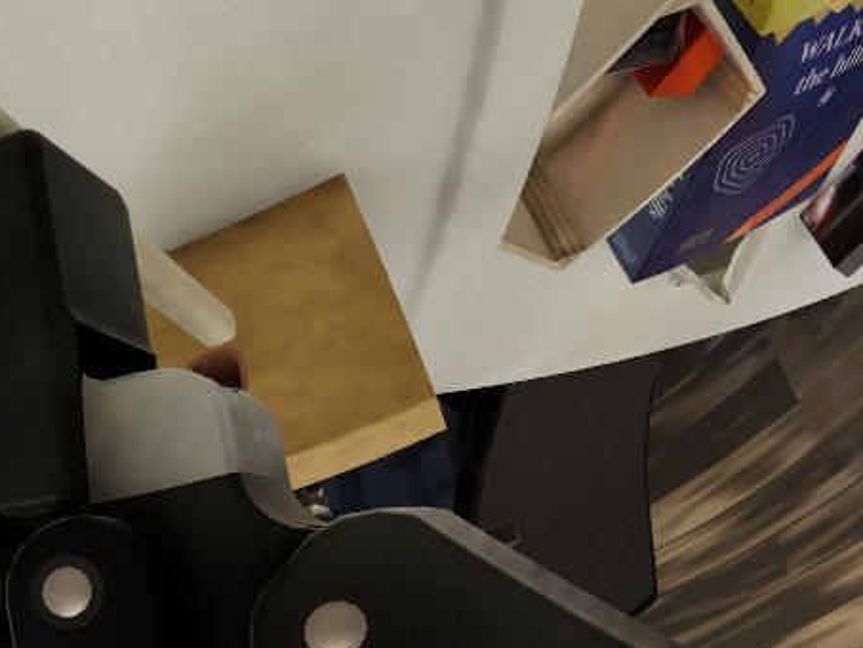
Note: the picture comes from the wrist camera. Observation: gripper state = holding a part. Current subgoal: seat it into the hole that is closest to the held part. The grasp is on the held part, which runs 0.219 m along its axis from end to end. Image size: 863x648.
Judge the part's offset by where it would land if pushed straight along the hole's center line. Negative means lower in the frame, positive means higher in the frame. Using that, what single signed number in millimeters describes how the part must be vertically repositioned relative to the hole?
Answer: +3 mm
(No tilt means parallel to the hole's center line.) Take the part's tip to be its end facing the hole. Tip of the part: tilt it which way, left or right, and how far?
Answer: 4° to the left
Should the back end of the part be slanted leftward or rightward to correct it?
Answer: It should be slanted rightward.
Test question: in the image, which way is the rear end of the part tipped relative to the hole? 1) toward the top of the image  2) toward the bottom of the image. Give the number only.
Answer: 2
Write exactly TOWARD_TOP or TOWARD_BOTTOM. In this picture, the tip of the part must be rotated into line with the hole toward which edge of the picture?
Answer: TOWARD_BOTTOM
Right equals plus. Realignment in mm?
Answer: -10 mm
